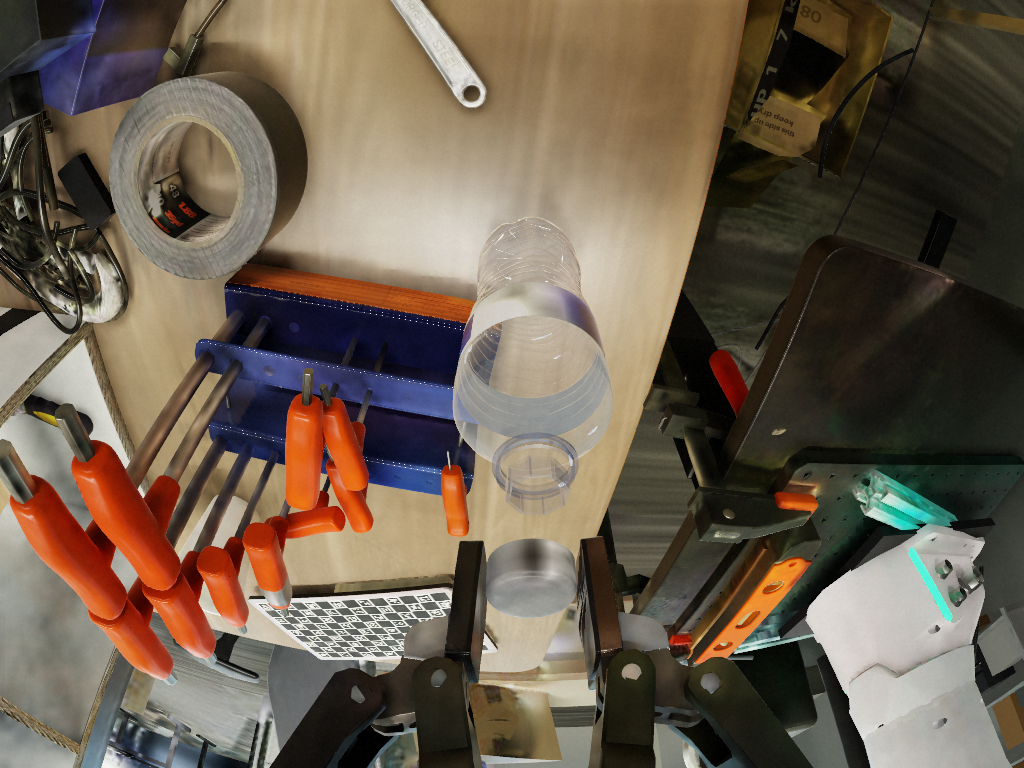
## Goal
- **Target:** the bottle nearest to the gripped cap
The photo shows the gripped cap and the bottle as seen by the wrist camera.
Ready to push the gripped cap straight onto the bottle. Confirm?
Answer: Not yet. Move the gripped cap 3.0 mm to the right and 2.0 mm nearer to the camera. Then slide it straight on.

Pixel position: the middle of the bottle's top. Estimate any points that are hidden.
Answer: (537, 495)

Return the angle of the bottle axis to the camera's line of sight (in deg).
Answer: 49.3°

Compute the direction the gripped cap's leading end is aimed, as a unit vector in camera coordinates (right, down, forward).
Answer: [0.01, -0.58, 0.82]

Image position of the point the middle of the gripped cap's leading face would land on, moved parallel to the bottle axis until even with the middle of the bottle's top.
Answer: (528, 500)

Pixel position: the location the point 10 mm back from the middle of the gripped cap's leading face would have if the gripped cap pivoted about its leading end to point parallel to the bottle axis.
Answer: (532, 593)

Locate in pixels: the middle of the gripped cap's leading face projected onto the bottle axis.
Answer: (541, 561)
